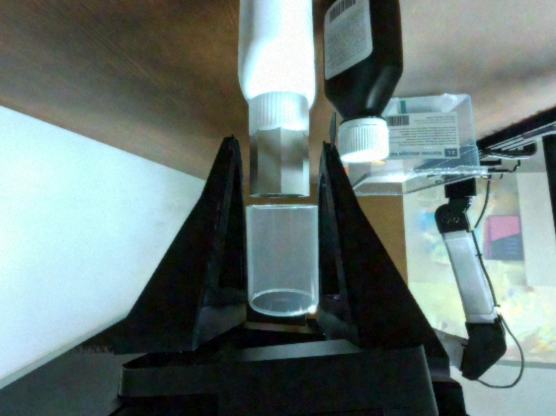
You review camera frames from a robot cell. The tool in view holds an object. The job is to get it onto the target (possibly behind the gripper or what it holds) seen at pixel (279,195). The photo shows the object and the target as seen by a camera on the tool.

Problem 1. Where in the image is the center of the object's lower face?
(281, 205)
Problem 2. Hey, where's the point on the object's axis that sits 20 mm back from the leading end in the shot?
(282, 251)
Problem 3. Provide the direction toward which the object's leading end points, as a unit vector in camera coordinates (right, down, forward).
[-0.02, -1.00, 0.03]
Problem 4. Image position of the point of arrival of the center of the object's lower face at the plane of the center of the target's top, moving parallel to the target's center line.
(281, 196)
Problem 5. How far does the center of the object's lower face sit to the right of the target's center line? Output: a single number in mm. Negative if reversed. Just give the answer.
0.9
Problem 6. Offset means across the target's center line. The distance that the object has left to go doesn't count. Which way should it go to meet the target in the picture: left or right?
Left
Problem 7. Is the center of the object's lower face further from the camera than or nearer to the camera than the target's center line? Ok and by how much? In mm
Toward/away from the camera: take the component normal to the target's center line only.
Hard to tell from this view: somewhere between 12.0 mm nearer and 11.0 mm further. I'd look again from closer, or from another side.
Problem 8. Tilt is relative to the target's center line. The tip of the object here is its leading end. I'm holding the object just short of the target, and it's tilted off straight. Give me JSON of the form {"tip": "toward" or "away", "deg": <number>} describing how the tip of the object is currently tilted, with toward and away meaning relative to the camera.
{"tip": "toward", "deg": 4.0}
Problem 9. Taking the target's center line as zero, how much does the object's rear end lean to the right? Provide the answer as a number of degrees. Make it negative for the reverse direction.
0.6
